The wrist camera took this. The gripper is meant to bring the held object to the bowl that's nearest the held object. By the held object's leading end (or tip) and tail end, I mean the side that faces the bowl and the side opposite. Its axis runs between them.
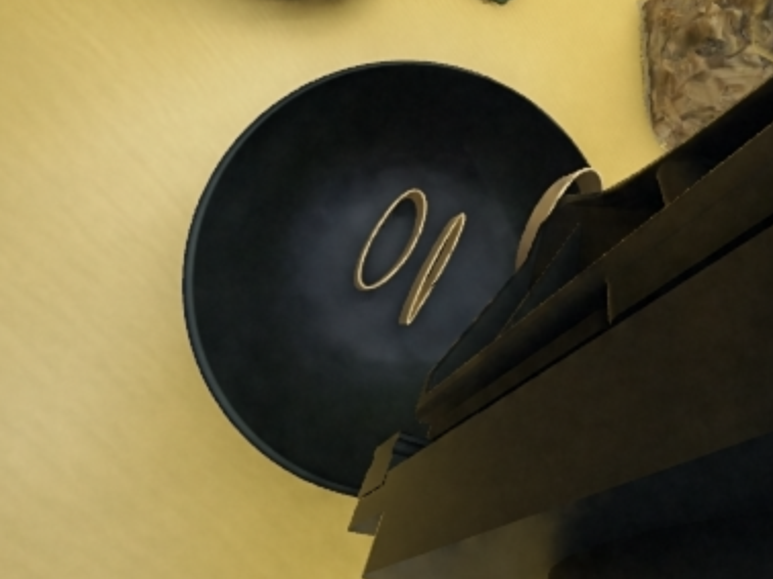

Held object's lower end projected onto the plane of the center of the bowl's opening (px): (513, 243)
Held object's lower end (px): (550, 233)
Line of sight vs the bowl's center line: 24 degrees
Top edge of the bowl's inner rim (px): (426, 65)

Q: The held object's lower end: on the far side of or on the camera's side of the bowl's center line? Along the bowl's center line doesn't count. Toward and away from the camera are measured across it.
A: Far side

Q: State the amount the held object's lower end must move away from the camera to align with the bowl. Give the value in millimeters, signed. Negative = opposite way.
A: -19.5

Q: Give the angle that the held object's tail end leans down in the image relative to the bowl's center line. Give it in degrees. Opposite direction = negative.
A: 1
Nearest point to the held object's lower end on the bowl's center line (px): (508, 247)
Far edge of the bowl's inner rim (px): (612, 219)
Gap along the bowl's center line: 29.8 mm
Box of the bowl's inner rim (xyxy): [194, 64, 617, 492]
